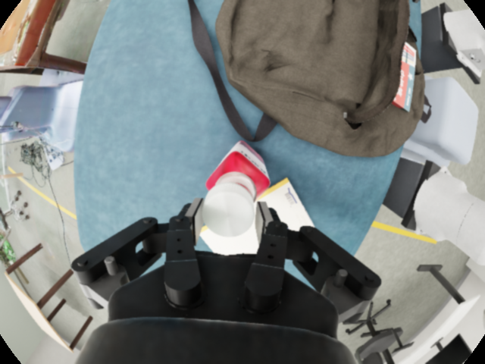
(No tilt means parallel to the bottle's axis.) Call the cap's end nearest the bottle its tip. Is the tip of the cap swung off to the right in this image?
No.

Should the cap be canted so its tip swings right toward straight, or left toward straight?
Right

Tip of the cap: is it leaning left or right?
Left.

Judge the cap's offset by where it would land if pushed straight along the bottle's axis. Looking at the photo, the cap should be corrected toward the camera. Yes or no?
Yes

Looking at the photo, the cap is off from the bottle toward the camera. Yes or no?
No

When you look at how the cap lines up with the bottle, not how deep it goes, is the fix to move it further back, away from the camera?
No

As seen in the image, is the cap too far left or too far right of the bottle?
Too far left

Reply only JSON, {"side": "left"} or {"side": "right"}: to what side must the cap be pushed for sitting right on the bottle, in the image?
{"side": "right"}

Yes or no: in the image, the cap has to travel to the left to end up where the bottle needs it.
No
